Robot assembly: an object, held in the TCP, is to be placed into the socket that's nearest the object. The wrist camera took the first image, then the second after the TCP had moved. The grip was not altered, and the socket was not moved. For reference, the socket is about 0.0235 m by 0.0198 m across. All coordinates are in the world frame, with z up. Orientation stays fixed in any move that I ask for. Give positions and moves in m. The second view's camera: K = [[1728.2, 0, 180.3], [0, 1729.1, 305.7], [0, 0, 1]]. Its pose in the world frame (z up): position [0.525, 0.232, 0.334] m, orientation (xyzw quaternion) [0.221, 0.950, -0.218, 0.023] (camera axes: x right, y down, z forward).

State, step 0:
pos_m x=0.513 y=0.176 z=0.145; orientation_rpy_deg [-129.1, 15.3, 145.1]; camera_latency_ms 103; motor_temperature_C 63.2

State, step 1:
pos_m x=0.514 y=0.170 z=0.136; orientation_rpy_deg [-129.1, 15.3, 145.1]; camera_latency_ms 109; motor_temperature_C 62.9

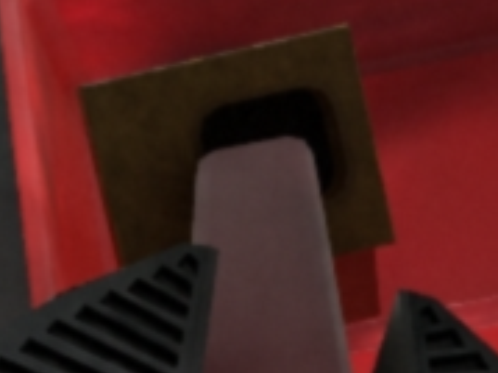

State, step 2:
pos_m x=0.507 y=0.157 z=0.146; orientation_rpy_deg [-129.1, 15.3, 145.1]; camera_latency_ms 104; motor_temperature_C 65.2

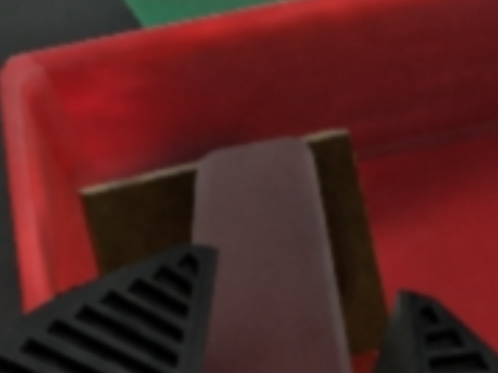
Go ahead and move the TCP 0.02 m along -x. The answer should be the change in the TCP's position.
x=-0.020 y=0.000 z=0.000
